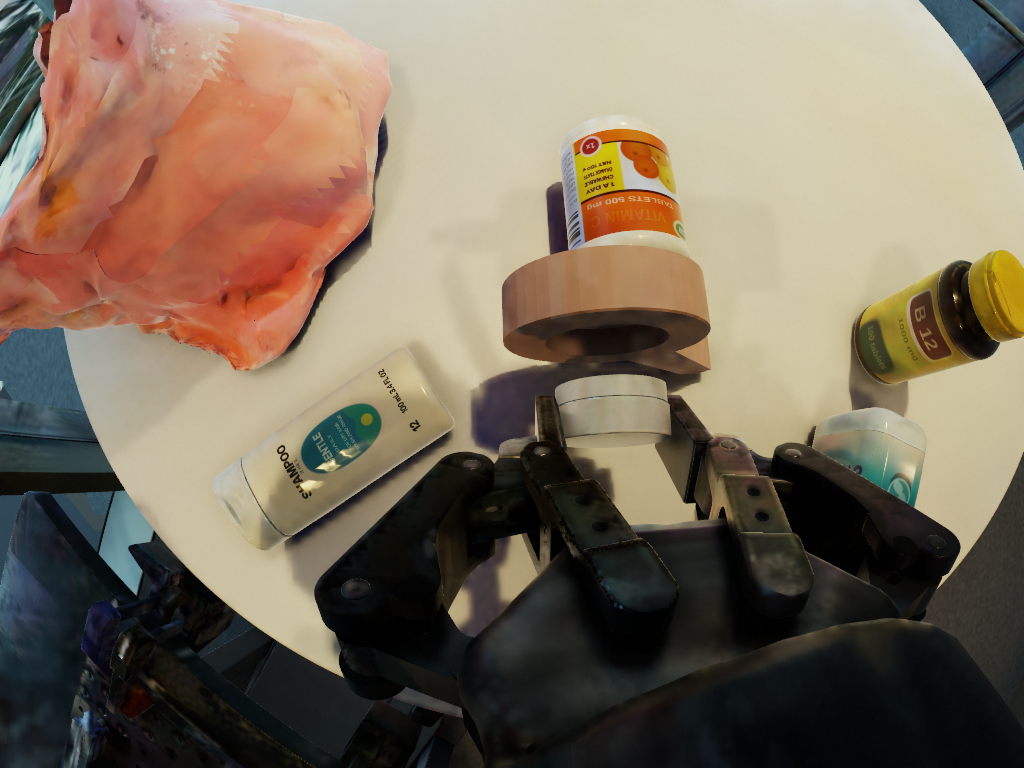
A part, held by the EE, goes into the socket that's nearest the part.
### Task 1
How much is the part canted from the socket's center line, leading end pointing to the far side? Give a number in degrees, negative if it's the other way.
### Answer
+4.7
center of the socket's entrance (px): (607, 341)
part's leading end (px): (610, 389)
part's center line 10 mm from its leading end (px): (612, 418)
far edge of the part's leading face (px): (611, 400)
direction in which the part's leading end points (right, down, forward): [-0.01, -0.97, 0.24]
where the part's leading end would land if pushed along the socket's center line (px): (607, 341)
